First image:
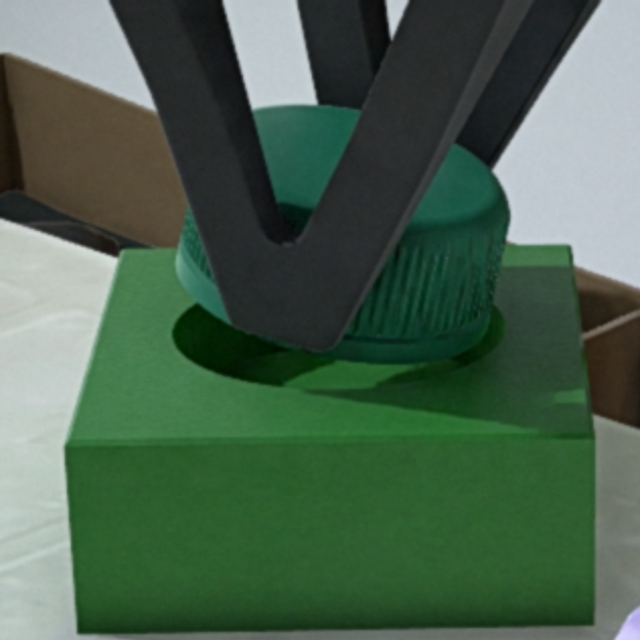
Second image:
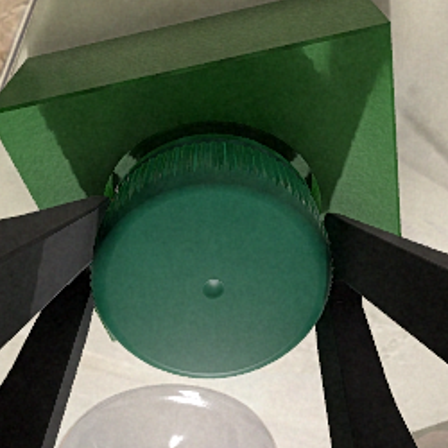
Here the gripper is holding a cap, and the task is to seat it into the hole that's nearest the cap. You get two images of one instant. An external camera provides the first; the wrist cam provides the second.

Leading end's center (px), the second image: (213, 236)
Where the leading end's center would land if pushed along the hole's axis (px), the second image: (213, 219)
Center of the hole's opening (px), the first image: (339, 327)
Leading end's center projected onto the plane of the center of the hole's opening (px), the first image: (334, 327)
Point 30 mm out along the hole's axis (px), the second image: (213, 332)
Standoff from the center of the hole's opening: 5 mm
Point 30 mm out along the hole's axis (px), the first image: (333, 115)
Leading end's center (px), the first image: (333, 290)
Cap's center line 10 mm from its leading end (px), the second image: (214, 261)
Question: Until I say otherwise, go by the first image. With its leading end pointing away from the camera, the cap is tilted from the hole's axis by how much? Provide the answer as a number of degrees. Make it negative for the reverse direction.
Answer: 5
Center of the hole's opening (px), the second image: (213, 216)
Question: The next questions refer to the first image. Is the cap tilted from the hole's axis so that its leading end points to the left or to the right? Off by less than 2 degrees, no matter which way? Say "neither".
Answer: Left
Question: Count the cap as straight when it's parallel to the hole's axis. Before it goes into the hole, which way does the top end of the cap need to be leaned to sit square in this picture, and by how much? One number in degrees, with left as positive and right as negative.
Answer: 13°
